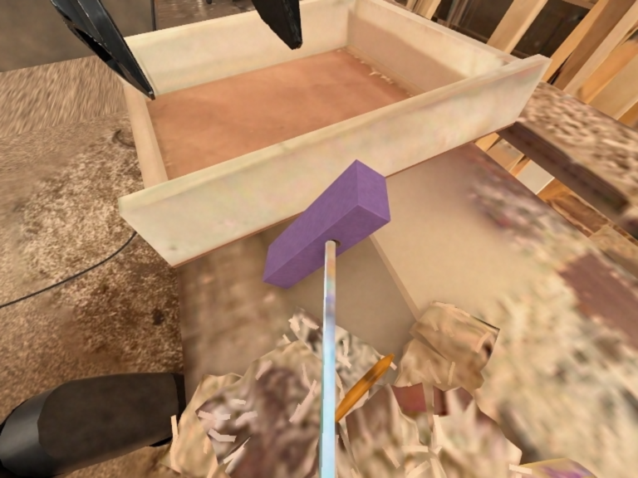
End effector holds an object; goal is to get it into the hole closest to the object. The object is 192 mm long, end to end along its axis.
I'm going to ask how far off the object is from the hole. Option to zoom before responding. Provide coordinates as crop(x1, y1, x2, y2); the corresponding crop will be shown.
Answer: crop(270, 210, 370, 310)
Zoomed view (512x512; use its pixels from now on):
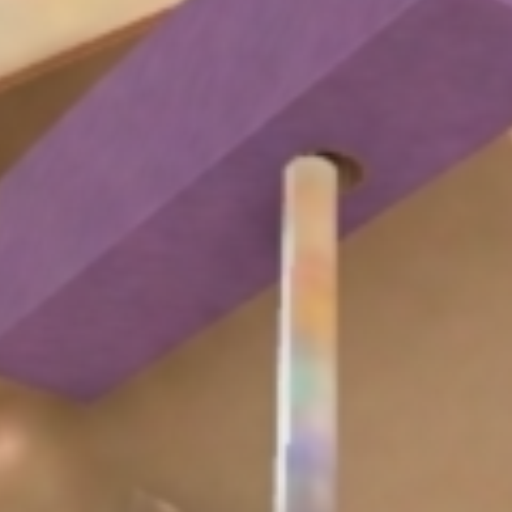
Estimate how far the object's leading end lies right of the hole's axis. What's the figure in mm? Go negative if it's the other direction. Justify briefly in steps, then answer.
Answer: Leading end at [311, 163], hole at [325, 172]
Gap along the axis ≈ 0.6 mm
Pushed straight in, it lands at [311, 159]
Its miss has a component of 15.1 px left
Scale that way ≈ 8.06 px/mm
Offset = 15.1 / 8.06 = 1.9 mm
So: -1.9
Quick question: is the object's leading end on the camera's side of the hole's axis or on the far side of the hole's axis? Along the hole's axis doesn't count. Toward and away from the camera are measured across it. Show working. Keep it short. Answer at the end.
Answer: Leading end at [311, 163], hole at [325, 172]
Gap along the axis ≈ 0.6 mm
Pushed straight in, it lands at [311, 159]
Its miss has a component of 12.5 px towards the camera
Scale that way ≈ 4.45 px/mm
Offset = 12.5 / 4.45 = 2.8 mm
So: Camera's side
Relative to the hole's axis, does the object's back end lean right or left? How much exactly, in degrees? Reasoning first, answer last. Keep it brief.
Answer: Leading end at [311, 163]
30 mm back along its center line: [307, 368]
If it were straight, that would be at [303, 386]
The difference has a component of 3.6 px right
At about 9.13 px/mm, that's 3.6 / 9.13 = 0.4 mm
Its back end leans asin(0.4 / 30) = 1° that way, so its leading end points left
So: Right, 1 degree
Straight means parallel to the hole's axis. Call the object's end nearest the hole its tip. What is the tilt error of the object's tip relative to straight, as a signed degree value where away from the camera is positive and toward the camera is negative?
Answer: +8°
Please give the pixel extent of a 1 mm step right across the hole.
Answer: 8.0
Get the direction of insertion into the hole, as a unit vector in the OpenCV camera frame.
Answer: [0.05, -0.82, 0.57]
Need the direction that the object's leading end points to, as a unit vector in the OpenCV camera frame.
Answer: [0.04, -0.74, 0.67]
